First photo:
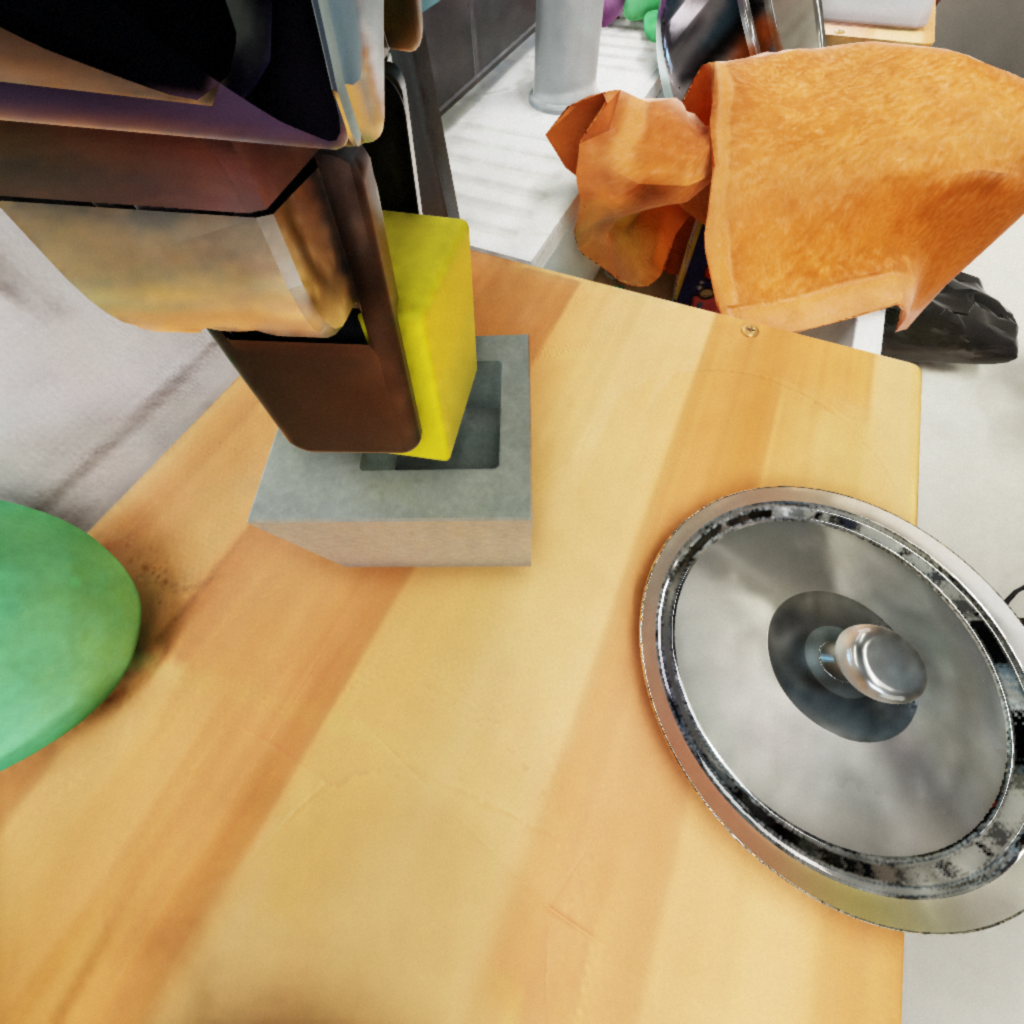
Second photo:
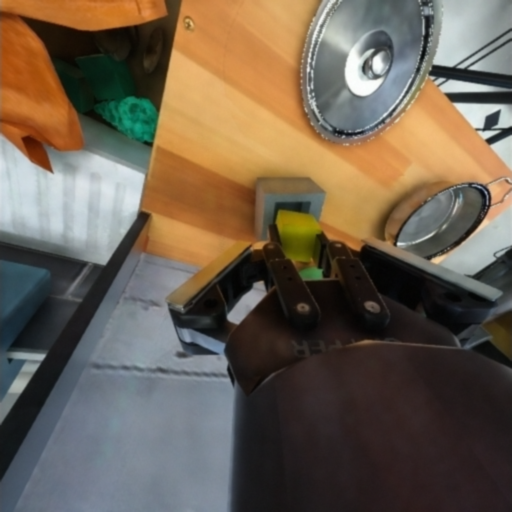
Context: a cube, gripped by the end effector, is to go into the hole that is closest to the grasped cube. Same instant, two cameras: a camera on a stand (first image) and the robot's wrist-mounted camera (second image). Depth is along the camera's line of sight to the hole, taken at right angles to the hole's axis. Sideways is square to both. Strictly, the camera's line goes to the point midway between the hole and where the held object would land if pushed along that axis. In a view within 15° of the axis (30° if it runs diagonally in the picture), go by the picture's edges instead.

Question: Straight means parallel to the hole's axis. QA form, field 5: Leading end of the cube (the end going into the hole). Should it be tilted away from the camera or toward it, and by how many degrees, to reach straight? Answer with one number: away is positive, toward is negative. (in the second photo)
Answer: -8°
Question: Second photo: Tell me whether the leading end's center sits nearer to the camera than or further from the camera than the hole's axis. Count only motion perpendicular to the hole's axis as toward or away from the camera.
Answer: Further
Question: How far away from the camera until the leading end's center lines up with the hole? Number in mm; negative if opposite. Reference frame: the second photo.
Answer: -5.8
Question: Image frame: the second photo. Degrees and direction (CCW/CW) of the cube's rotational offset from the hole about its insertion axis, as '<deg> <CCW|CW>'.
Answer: 8 CW
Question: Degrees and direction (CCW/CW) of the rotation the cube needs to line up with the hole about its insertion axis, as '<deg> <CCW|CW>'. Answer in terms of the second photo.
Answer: 8 CCW
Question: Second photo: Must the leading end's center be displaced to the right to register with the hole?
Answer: Yes
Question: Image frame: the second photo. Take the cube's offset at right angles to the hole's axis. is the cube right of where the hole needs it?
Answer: no
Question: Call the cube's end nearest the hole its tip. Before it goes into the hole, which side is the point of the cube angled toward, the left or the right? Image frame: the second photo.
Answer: It's angled toward the right.
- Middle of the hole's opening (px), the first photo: (434, 411)
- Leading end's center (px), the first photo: (400, 403)
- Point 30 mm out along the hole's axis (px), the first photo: (382, 279)
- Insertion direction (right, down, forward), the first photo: [0.05, 0.38, 0.92]
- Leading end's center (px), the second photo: (291, 227)
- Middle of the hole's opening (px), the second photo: (290, 218)
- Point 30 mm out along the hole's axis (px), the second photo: (301, 237)
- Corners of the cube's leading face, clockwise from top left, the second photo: (278, 208), (312, 214), (302, 244), (271, 239)
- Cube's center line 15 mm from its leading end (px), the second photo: (294, 235)
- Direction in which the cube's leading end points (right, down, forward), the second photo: [-0.01, -0.55, 0.84]
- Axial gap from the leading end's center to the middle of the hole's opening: 3.7 mm
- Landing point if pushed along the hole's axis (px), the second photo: (290, 225)
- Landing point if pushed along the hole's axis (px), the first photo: (406, 414)
